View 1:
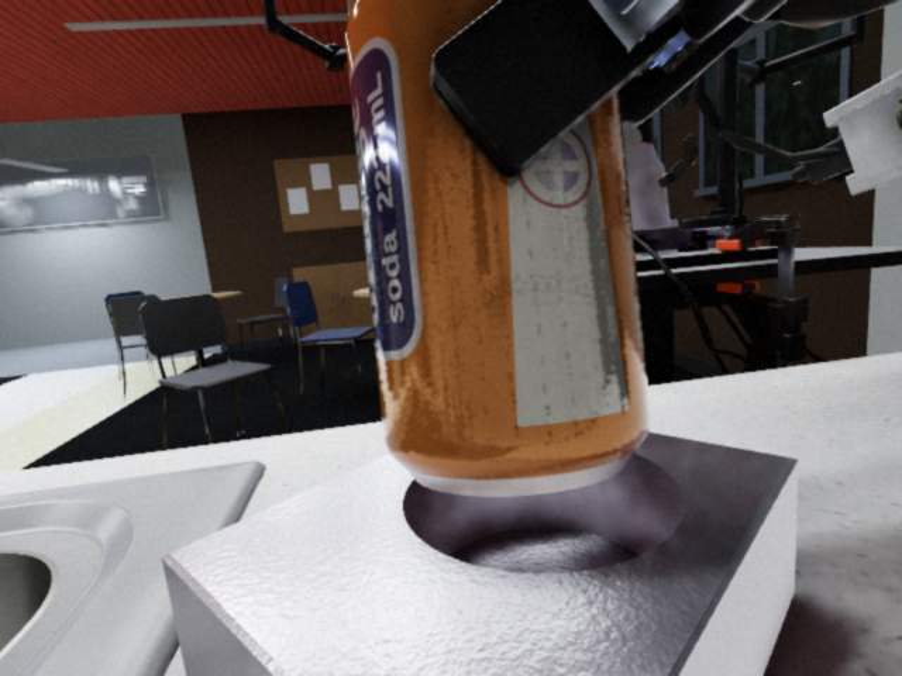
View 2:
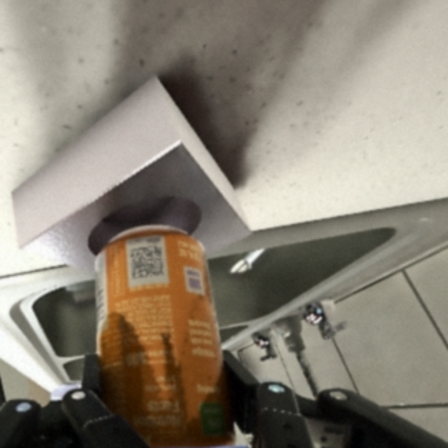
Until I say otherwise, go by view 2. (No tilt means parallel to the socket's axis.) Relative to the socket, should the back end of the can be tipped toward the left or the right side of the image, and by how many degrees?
Toward the right side, 9 degrees

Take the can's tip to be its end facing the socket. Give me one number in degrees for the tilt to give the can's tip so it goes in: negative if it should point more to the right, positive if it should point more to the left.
+9°

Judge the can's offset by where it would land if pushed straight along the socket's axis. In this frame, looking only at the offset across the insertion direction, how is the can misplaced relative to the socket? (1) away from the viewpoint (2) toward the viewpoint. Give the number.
1

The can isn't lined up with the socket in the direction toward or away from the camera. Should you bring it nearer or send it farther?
Nearer

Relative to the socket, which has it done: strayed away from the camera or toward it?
away

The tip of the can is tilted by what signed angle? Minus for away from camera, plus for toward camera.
-4°

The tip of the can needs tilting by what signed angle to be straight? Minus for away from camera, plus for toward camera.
+4°
